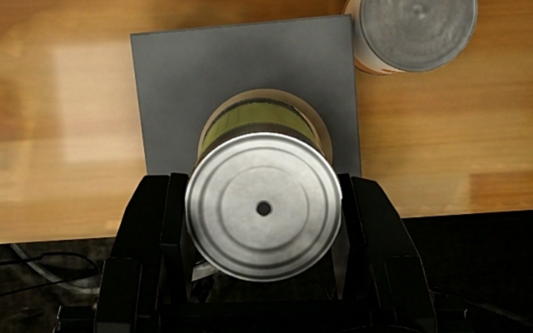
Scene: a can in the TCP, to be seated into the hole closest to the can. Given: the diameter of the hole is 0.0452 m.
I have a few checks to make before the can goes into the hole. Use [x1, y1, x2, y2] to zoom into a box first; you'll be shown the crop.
[140, 10, 370, 240]
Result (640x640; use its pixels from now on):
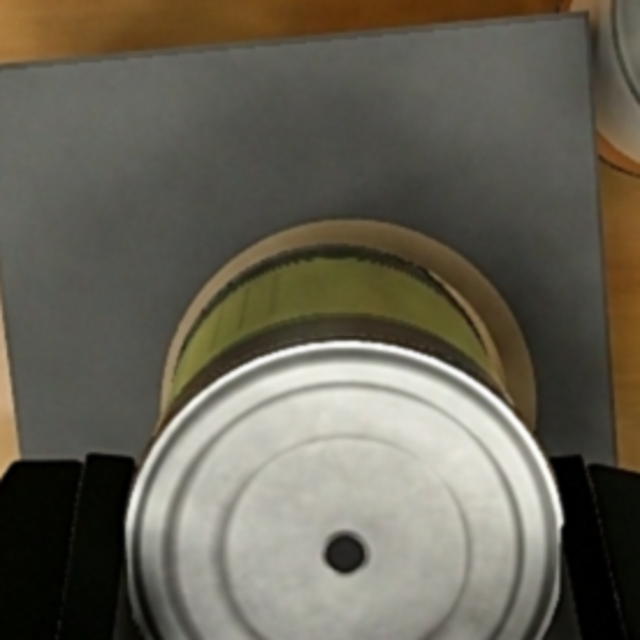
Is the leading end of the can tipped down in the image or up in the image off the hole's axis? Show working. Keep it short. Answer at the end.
Leading end at (333, 402)
50 mm back along its center line: (342, 521)
If it were straight, that would be at (335, 461)
The difference has a component of 60.6 px down in the image
At about 9.51 px/mm, that's 60.6 / 9.51 = 6.4 mm
Its back end leans asin(6.4 / 50) = 7° that way, so its leading end points up in the image
=> Up
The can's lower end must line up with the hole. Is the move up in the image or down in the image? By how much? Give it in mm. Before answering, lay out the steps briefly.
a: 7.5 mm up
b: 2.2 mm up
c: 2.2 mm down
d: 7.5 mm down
Leading end at (333, 402), hole at (349, 408)
Gap along the axis ≈ 10.6 mm
Pushed straight in, it lands at (332, 393)
Its miss has a component of 15.6 px up in the image
Scale that way ≈ 6.95 px/mm
Offset = 15.6 / 6.95 = 2.2 mm
=> c
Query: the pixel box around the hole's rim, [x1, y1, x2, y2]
[191, 251, 505, 562]
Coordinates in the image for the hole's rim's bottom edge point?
(349, 563)
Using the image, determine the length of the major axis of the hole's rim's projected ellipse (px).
316
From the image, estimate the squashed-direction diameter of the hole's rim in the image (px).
311
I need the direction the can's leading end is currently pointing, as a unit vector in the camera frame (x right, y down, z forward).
[-0.03, -0.27, 0.96]
